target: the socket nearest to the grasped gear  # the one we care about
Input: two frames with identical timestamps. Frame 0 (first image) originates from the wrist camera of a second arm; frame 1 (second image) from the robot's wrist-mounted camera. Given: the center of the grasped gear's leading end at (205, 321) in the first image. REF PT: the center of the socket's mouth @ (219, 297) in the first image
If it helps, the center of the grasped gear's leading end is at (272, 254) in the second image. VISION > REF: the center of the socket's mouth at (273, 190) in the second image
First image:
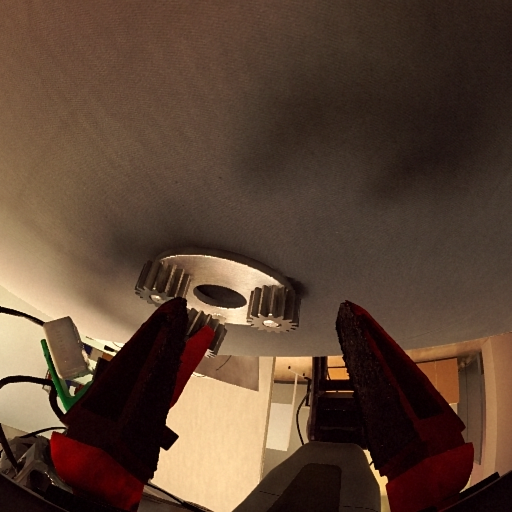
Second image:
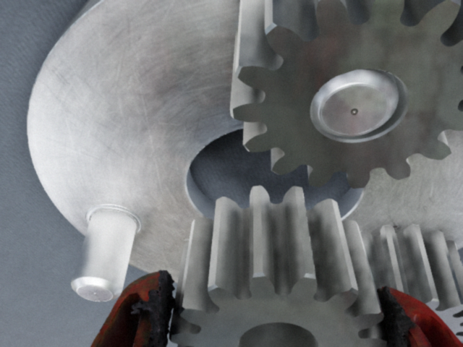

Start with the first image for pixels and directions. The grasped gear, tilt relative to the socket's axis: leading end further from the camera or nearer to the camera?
further

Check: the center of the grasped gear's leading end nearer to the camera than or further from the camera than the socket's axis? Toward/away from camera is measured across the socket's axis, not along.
nearer

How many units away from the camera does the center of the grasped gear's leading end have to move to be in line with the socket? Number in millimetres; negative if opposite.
1
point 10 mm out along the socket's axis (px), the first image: (217, 307)
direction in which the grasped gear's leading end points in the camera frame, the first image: [0.34, -0.71, 0.62]
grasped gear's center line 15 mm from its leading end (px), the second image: (275, 305)
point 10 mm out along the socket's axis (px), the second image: (274, 218)
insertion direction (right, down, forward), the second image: [0.05, -0.75, 0.66]
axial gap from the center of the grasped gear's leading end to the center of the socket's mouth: 26 mm
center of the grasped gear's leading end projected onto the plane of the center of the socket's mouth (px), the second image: (271, 173)
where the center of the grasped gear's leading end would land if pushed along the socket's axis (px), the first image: (211, 295)

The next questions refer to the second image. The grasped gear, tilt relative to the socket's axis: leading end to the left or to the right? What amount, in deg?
1.8° left

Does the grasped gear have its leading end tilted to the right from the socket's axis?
no
